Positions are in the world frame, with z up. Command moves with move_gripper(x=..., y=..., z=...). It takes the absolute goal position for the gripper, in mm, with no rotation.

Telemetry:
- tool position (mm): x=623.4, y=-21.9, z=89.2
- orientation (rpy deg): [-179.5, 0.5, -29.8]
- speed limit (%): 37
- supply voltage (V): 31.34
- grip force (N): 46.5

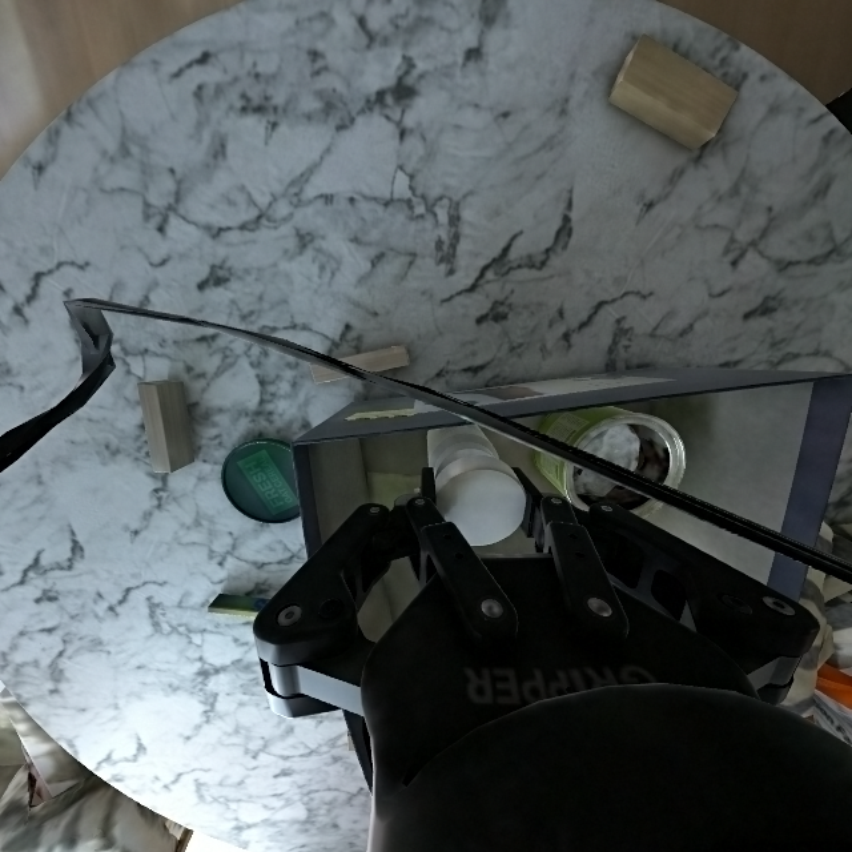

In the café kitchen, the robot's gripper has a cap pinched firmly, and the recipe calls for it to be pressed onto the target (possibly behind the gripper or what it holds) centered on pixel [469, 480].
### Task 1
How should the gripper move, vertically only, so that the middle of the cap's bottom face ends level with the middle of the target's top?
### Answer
move_gripper(x=623.4, y=-21.9, z=72.5)
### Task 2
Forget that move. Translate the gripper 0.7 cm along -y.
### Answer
move_gripper(x=623.4, y=-28.9, z=89.2)
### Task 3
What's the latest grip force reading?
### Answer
46.5 N
